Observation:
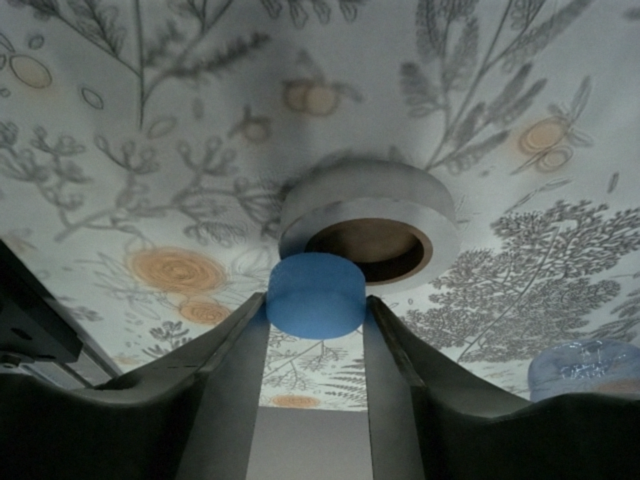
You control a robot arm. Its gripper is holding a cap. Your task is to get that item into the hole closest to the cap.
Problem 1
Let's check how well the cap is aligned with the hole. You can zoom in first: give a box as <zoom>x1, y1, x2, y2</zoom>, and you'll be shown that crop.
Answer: <zoom>80, 40, 450, 410</zoom>
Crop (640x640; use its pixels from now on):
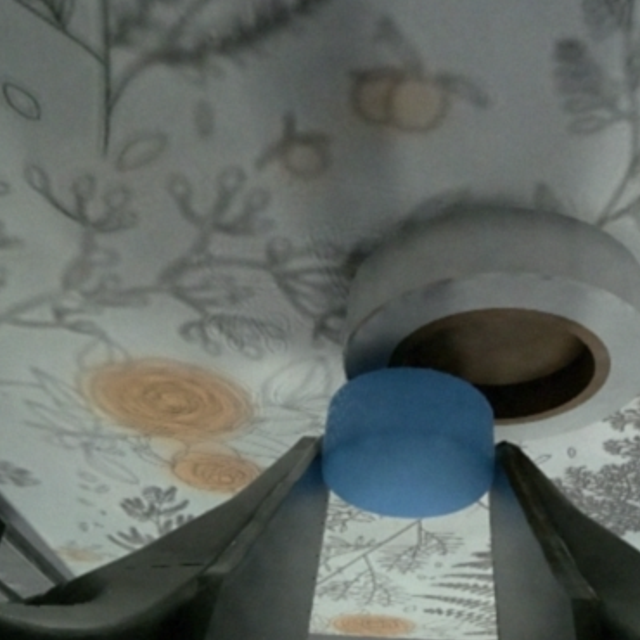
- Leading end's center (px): (410, 417)
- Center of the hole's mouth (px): (497, 373)
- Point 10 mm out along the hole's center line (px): (499, 421)
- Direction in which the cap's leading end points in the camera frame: [0.04, -0.76, 0.65]
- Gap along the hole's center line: 4.1 mm
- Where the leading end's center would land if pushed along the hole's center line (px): (410, 400)
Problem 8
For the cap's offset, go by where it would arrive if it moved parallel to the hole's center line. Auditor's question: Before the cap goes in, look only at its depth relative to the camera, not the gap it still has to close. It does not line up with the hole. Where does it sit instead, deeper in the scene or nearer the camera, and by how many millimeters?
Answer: Deeper in the scene, 9.9 mm
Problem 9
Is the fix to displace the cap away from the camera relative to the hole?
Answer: No
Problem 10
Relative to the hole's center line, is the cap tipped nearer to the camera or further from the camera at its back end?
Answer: Nearer
